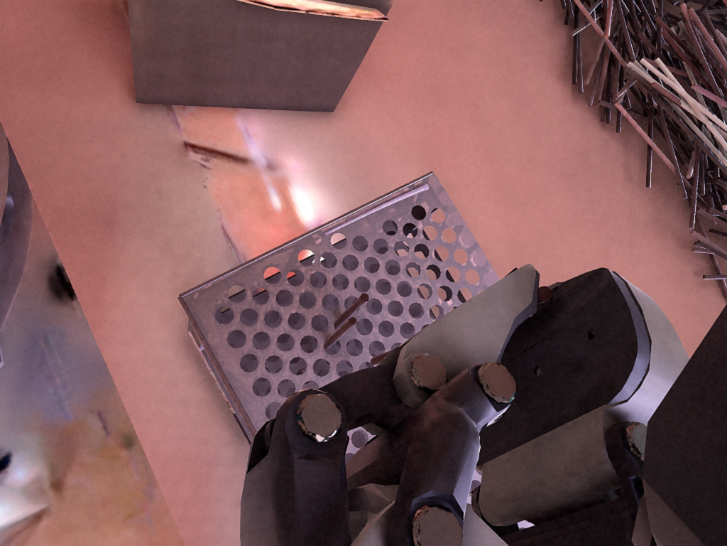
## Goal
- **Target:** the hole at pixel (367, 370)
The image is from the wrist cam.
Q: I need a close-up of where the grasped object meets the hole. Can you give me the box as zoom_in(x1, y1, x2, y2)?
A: zoom_in(310, 320, 410, 420)
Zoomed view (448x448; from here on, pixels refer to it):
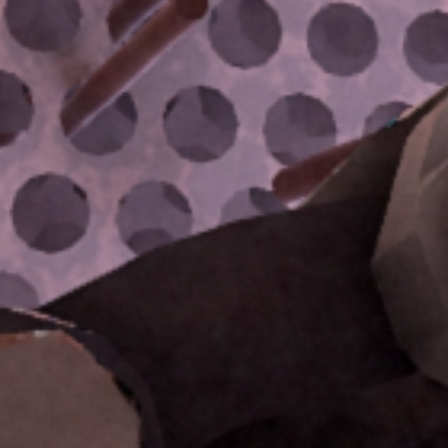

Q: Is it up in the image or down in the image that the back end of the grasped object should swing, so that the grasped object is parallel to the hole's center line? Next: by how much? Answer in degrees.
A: 0 degrees

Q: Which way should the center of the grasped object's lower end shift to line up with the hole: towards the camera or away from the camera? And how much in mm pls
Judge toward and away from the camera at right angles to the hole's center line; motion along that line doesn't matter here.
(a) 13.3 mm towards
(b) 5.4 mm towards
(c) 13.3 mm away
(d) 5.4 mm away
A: d

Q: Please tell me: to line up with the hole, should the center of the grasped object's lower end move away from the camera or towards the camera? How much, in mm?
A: 5.4 mm away
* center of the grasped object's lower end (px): (288,186)
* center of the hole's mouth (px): (256,226)
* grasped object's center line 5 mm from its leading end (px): (307,178)
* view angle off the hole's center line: 18 degrees
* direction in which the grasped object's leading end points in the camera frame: [-0.31, 0.27, 0.91]
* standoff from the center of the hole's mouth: 29.3 mm
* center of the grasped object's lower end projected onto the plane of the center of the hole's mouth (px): (200,220)
